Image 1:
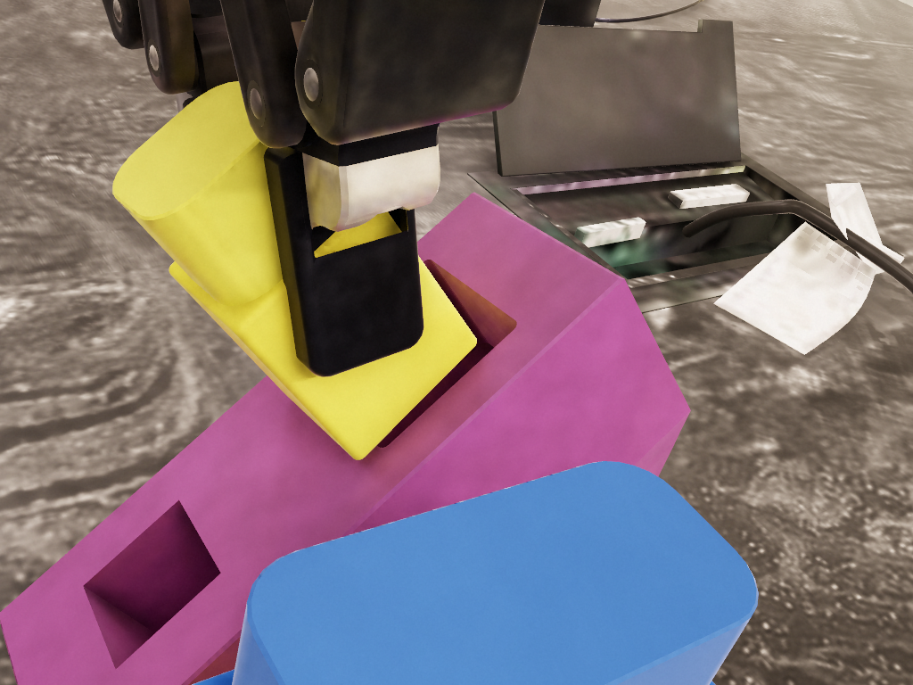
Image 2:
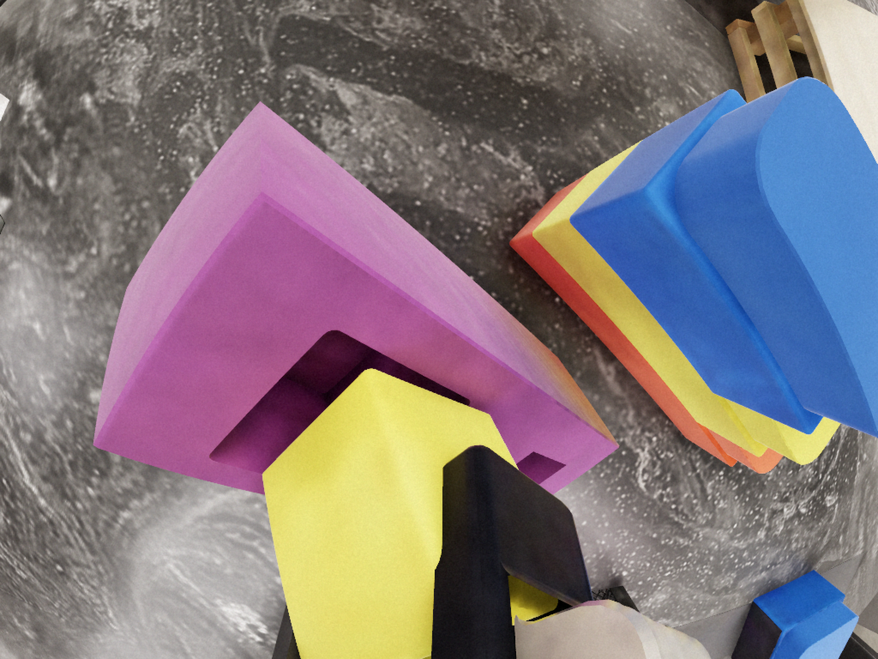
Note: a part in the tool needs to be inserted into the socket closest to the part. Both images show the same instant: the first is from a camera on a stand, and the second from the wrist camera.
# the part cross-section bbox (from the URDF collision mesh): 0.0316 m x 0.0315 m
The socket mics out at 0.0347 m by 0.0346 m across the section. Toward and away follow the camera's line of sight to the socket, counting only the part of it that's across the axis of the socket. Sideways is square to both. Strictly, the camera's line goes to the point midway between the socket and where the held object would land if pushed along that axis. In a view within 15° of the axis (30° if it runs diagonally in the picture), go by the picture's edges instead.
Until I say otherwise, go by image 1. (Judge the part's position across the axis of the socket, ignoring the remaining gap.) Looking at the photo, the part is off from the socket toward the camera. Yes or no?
Yes

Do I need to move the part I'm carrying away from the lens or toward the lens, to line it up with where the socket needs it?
I need to move it away from the lens.

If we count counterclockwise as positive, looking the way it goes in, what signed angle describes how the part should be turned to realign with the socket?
-4°

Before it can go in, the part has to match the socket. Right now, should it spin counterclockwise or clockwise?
clockwise

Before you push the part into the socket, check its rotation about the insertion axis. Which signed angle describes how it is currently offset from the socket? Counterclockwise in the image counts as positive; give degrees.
+4°

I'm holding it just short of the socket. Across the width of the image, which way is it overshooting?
To the left.
